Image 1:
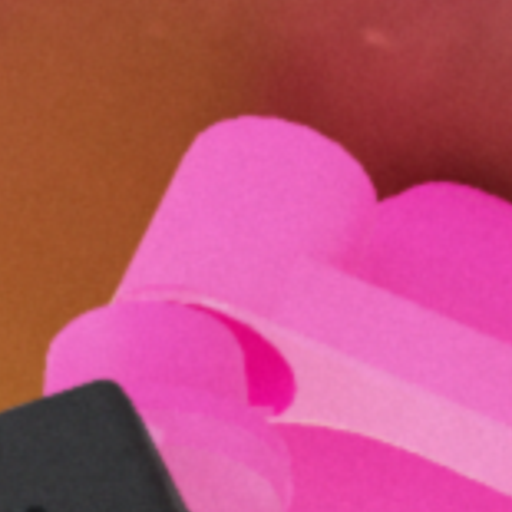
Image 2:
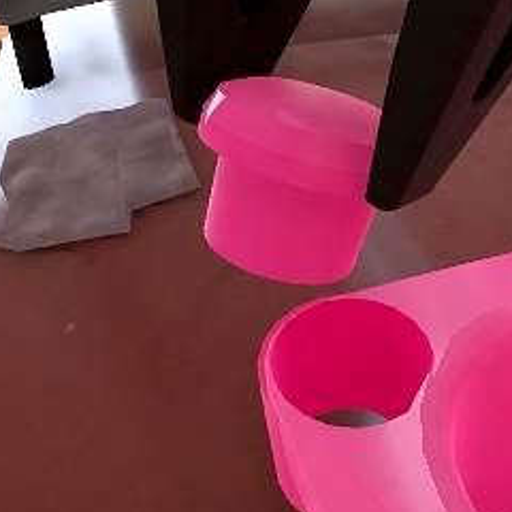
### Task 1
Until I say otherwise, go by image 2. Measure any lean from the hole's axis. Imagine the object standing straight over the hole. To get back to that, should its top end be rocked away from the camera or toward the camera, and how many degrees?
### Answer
Toward the camera, 15 degrees.
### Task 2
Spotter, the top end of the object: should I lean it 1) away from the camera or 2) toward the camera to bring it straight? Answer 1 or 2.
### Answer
2
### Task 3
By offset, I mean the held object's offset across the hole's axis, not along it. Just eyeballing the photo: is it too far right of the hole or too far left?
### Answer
It's too far left.
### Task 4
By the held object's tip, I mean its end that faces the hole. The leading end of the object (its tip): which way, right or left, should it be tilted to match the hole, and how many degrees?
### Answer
Right, 17°
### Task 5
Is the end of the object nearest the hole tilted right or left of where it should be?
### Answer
left
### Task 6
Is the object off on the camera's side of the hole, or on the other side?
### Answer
the other side
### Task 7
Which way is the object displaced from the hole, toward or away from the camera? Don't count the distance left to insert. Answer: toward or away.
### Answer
away
